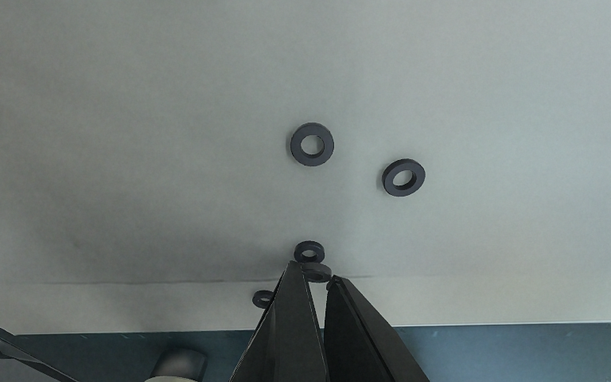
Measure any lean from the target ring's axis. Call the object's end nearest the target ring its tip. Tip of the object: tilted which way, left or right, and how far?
6° to the right
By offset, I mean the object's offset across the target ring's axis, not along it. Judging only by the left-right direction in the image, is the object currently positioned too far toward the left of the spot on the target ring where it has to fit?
No
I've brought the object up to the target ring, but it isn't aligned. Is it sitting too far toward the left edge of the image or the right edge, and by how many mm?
The right edge, 1.7 mm
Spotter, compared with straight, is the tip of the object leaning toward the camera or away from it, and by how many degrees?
Toward the camera, 15°
